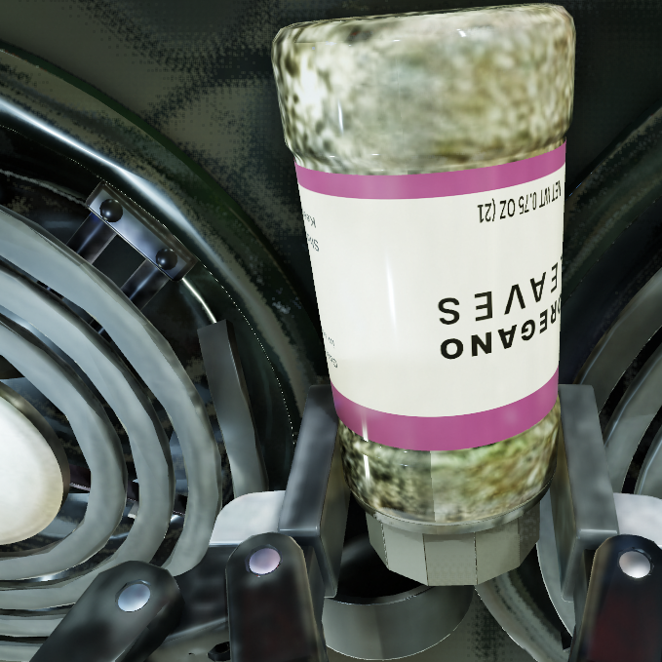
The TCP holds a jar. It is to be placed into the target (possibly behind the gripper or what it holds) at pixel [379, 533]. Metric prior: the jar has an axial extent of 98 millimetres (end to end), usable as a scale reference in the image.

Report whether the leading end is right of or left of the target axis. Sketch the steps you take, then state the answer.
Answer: Leading end at (454, 526), target at (379, 533)
Gap along the axis ≈ 6.1 mm
Pushed straight in, it lands at (455, 546)
Its miss has a component of 74.3 px right
Scale that way ≈ 4.3 px/mm
Offset = 74.3 / 4.3 = 17.3 mm
Answer: Right

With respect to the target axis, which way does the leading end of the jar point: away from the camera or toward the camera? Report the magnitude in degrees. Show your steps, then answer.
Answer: Leading end at (454, 526)
50 mm back along its center line: (440, 317)
If it were straight, that would be at (440, 322)
The difference has a component of 5.4 px away from the camera
At about 2.39 px/mm, that's 5.4 / 2.39 = 2.3 mm
Its rear end leans asin(2.3 / 50) = 3° that way, so its leading end points toward the camera
Answer: Toward, 3°

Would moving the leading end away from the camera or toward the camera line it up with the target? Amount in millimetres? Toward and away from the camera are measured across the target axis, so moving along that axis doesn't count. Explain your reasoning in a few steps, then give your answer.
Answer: Leading end at (454, 526), target at (379, 533)
Gap along the axis ≈ 6.1 mm
Pushed straight in, it lands at (455, 546)
Its miss has a component of 21.8 px toward the camera
Scale that way ≈ 2.98 px/mm
Offset = 21.8 / 2.98 = 7.3 mm
Answer: Away, 7.3 mm

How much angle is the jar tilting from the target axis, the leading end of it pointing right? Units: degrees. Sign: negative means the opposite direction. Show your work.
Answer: Leading end at (454, 526)
50 mm back along its center line: (440, 317)
If it were straight, that would be at (440, 322)
The difference has a component of 1.5 px right
At about 5.43 px/mm, that's 1.5 / 5.43 = 0.3 mm
Its rear end leans asin(0.3 / 50) = 0° that way
Answer: 0

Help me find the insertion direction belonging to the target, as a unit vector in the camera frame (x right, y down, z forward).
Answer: [0.07, 0.82, 0.57]
